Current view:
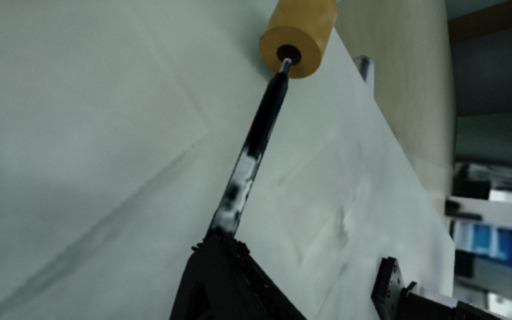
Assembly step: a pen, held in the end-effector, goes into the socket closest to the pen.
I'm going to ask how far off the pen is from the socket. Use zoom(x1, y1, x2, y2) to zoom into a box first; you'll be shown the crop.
zoom(240, 10, 340, 110)
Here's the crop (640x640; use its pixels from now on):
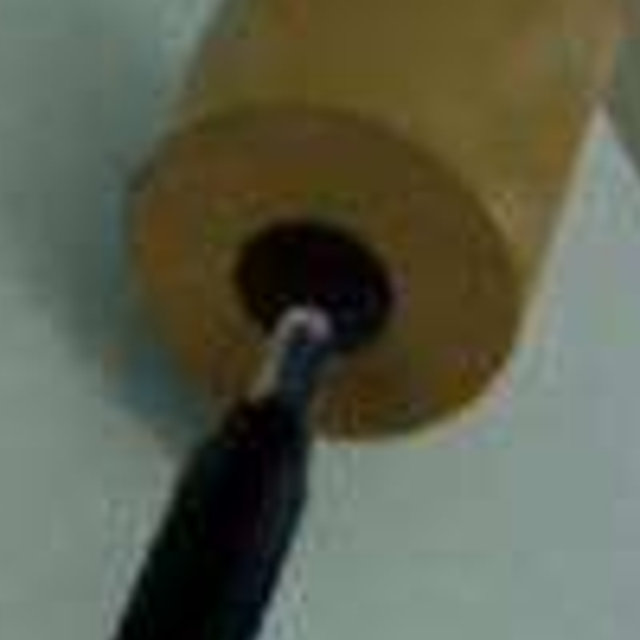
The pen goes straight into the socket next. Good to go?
Yes. It's lined up and straight, so slide it straight in.
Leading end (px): (305, 330)
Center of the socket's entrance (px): (313, 292)
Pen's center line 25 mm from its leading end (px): (213, 568)
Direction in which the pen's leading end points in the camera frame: [0.33, -0.89, 0.32]
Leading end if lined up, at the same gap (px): (293, 341)
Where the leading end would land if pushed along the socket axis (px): (325, 280)
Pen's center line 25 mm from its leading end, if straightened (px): (208, 569)
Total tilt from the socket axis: 1.1 deg
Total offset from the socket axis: 0.0019 m
